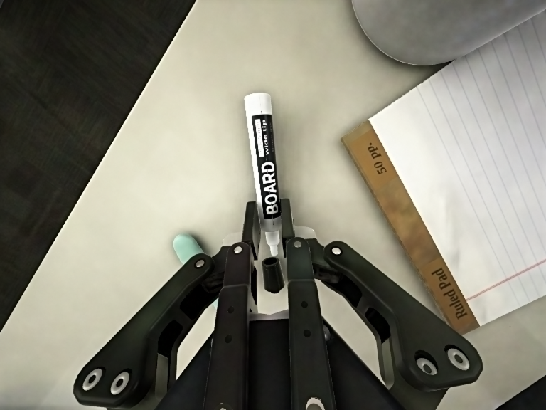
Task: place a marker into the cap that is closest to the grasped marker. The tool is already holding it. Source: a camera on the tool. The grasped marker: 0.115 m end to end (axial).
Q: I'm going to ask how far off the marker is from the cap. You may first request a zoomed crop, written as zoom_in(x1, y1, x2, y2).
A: zoom_in(220, 190, 320, 290)
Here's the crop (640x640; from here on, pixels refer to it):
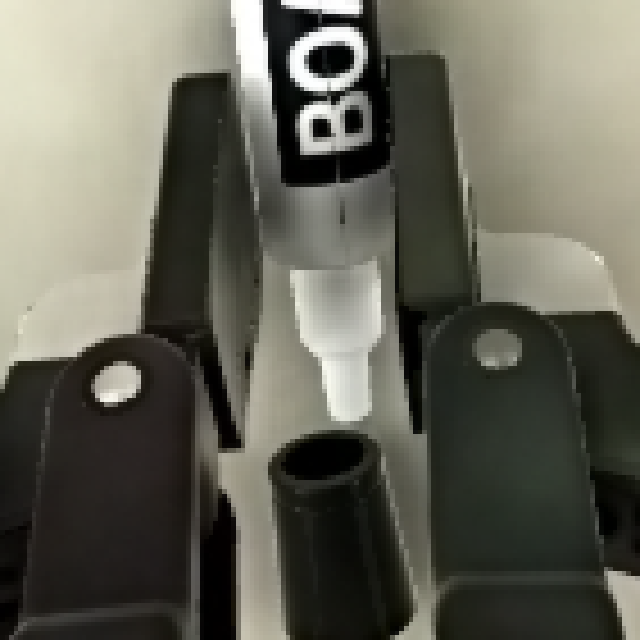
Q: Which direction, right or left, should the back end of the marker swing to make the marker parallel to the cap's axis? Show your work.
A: Leading end at (350, 416)
50 mm back along its center line: (309, 36)
If it were straight, that would be at (287, 32)
The difference has a component of 19.8 px right
At about 8.49 px/mm, that's 19.8 / 8.49 = 2.3 mm
Its back end leans asin(2.3 / 50) = 3° that way, so its leading end points left
Final answer: left
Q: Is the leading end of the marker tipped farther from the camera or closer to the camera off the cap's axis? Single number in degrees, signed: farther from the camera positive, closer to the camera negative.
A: +5
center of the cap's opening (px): (323, 457)
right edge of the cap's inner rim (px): (364, 450)
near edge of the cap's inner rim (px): (326, 479)
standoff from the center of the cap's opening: 6.8 mm
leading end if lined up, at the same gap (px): (315, 410)
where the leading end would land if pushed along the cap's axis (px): (358, 465)
